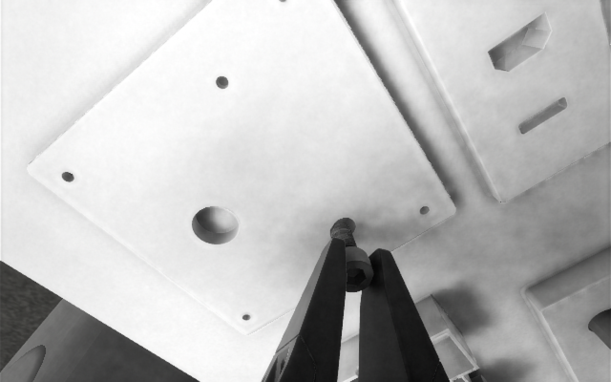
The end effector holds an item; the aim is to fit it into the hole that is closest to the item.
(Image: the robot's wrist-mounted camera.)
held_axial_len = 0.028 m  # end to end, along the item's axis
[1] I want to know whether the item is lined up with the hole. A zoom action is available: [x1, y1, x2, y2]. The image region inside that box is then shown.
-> [290, 200, 390, 300]
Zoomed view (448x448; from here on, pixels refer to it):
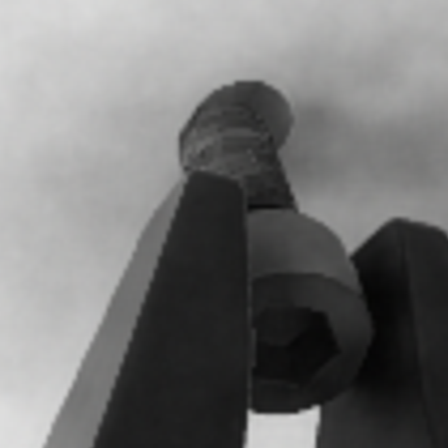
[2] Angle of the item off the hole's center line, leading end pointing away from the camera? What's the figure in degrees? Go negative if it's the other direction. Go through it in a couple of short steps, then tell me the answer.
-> If it were straight, the item would be seen about 38° from end-on
It's seen about 32° from end-on
Its rear end leans 38 - 32 = 6° nearer to the camera, so its leading end points further from the camera
Answer: 6
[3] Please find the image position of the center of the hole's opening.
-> [242, 125]
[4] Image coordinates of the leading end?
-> [223, 141]
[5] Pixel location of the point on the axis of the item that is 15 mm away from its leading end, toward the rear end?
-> [253, 239]
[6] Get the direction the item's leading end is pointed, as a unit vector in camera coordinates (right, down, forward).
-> [-0.07, -0.40, 0.91]
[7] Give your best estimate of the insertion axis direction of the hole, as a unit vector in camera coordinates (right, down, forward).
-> [-0.09, -0.49, 0.87]
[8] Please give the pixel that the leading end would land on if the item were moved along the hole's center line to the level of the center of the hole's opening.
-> [220, 131]
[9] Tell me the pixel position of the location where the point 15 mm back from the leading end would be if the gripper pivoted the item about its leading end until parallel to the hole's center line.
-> [256, 254]
